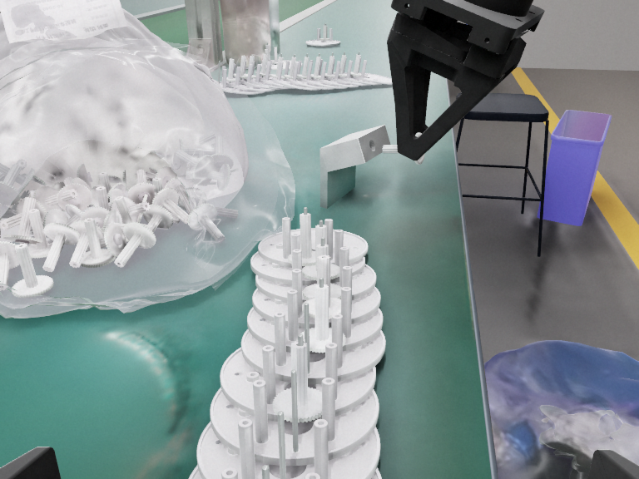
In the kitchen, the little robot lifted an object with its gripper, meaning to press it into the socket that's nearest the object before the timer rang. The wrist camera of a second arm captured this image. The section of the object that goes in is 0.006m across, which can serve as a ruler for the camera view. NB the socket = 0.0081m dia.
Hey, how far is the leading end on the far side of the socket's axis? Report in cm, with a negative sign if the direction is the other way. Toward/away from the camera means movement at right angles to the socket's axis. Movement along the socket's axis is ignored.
0.1
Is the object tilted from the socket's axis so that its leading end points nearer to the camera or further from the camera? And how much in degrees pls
Can't tell exactly from this view: somewhere between 23° nearer and 7° further. I'd look again from closer, or from another side.
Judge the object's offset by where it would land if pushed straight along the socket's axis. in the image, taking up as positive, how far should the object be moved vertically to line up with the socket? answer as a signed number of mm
+4 mm
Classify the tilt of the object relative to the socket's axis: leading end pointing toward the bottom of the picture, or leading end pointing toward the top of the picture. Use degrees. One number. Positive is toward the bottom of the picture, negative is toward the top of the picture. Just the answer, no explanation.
-12
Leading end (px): [383, 149]
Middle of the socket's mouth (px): [372, 145]
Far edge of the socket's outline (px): [375, 145]
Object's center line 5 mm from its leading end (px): [390, 149]
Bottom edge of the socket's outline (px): [373, 151]
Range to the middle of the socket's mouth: 39.2 cm
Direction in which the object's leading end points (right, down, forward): [-0.87, -0.06, 0.49]
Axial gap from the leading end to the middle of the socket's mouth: 0.7 cm
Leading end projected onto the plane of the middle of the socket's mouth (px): [374, 151]
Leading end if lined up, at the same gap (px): [381, 143]
